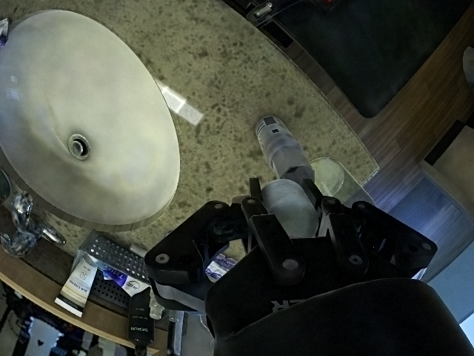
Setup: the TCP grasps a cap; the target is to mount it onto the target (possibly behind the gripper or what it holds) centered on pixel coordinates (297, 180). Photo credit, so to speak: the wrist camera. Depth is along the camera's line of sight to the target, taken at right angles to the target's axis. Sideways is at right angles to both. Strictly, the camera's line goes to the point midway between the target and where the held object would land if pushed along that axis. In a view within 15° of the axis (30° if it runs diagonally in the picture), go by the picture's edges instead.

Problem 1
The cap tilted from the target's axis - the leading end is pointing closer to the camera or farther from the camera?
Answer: farther
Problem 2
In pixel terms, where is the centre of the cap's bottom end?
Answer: [281, 200]
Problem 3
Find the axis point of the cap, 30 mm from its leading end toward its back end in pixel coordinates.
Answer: [288, 221]
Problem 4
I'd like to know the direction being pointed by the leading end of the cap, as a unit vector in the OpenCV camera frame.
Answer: [0.03, -0.33, 0.94]
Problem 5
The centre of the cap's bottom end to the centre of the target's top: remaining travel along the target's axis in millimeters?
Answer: 15.7 mm
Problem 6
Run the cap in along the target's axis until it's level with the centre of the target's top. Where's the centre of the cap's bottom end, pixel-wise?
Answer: [277, 188]
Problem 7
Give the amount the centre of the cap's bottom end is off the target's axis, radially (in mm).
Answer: 17.4 mm
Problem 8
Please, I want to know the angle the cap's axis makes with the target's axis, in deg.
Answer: 13°
